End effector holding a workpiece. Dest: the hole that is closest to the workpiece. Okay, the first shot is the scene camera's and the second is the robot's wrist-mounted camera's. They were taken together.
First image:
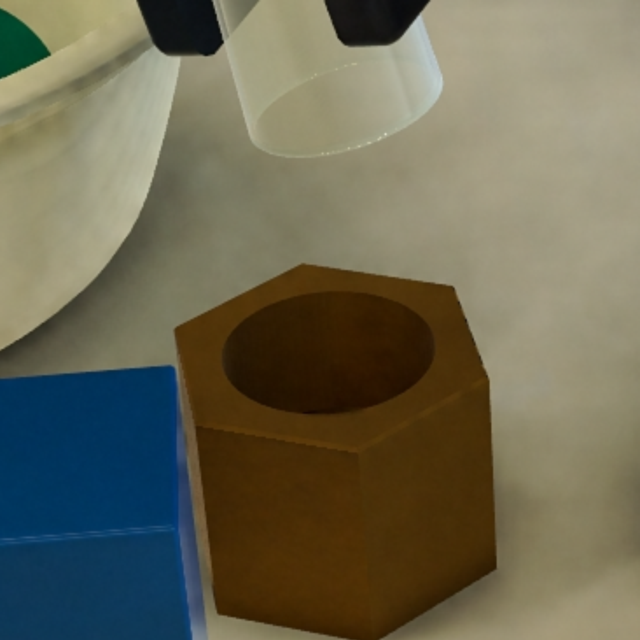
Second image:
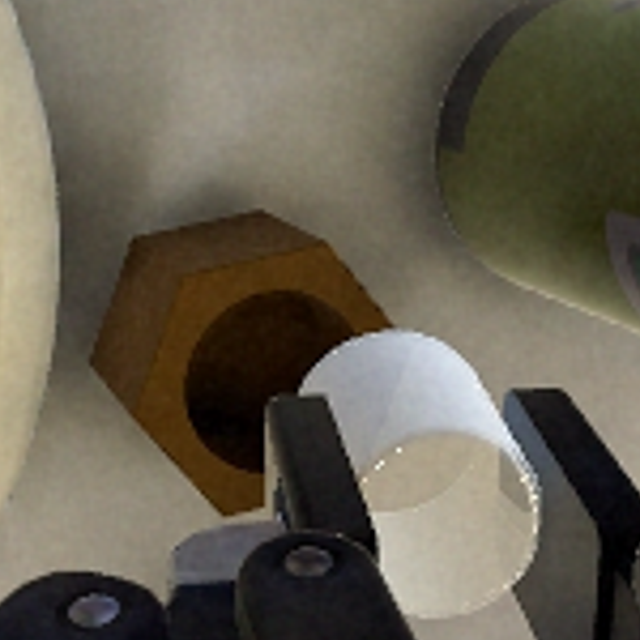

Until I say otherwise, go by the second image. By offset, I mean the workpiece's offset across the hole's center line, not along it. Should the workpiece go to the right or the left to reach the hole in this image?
The left

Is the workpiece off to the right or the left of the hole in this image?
The right

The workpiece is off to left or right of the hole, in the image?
Right

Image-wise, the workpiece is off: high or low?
High

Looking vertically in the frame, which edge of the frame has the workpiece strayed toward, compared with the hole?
The top edge

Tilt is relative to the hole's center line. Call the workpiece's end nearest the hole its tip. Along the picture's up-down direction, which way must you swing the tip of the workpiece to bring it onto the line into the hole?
Downward

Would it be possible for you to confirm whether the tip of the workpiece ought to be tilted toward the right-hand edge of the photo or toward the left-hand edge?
It ought to be tilted toward the left-hand edge.

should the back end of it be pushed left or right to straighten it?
right

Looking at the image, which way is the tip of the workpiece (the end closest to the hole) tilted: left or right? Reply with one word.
right
